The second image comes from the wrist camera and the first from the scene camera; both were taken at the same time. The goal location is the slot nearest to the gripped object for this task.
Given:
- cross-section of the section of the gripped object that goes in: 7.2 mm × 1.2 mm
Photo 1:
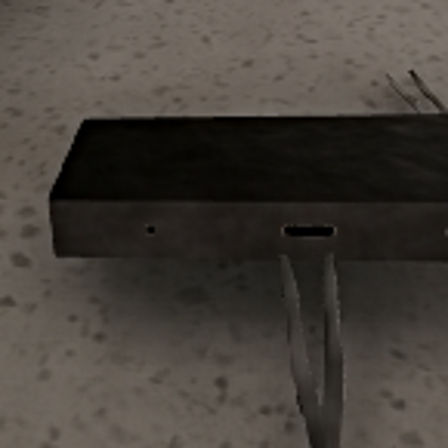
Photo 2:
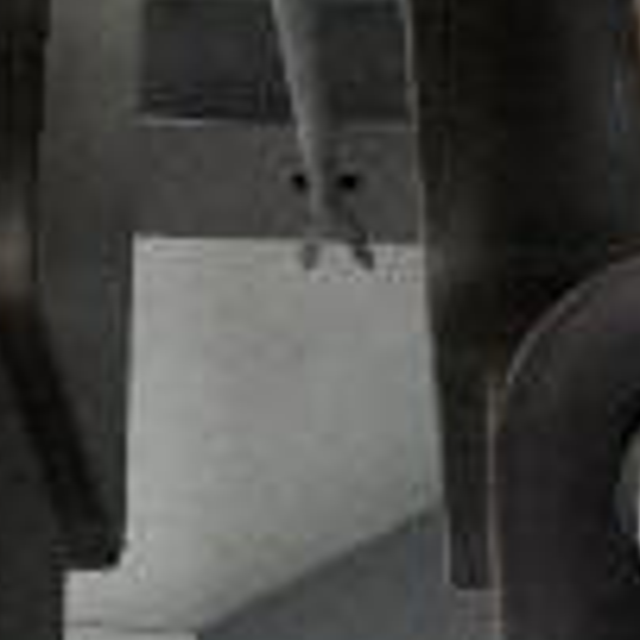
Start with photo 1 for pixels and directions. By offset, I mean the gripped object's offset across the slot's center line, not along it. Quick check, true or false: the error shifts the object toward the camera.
True
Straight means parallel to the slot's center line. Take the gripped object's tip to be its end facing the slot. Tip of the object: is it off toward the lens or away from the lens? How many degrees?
Toward the lens, 10°
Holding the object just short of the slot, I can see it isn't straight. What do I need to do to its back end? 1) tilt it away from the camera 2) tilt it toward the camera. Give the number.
2
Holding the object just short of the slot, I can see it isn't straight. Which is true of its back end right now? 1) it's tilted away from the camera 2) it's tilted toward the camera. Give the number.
1
